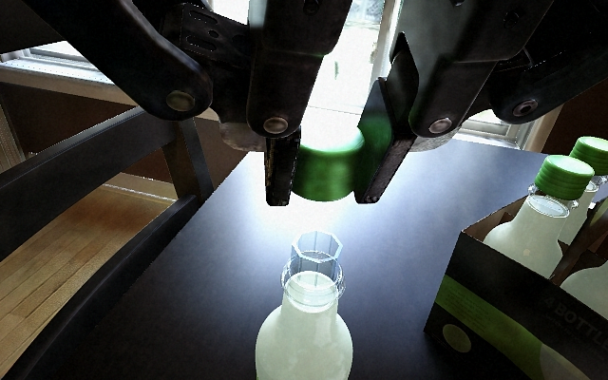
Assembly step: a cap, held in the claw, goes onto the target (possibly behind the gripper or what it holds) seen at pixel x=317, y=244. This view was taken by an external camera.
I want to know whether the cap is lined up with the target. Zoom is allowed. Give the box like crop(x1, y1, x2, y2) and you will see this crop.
crop(200, 90, 430, 320)
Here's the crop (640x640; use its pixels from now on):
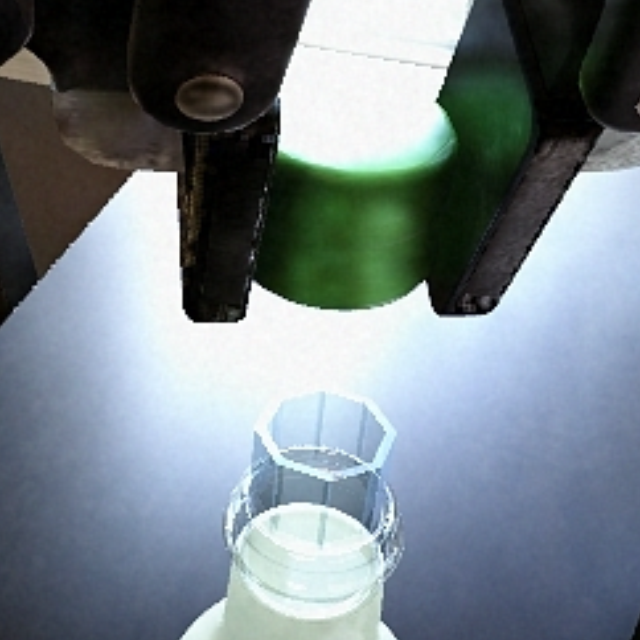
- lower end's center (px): (330, 245)
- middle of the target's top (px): (325, 430)
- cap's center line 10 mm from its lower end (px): (340, 176)
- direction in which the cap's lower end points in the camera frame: [-0.09, 0.77, 0.63]
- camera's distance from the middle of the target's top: 14.7 cm
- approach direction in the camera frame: [-0.08, 0.83, 0.55]
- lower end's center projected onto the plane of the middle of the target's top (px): (307, 451)
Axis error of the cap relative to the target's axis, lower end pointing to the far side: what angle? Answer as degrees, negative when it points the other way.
5
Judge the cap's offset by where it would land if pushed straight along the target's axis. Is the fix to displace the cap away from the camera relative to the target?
Yes
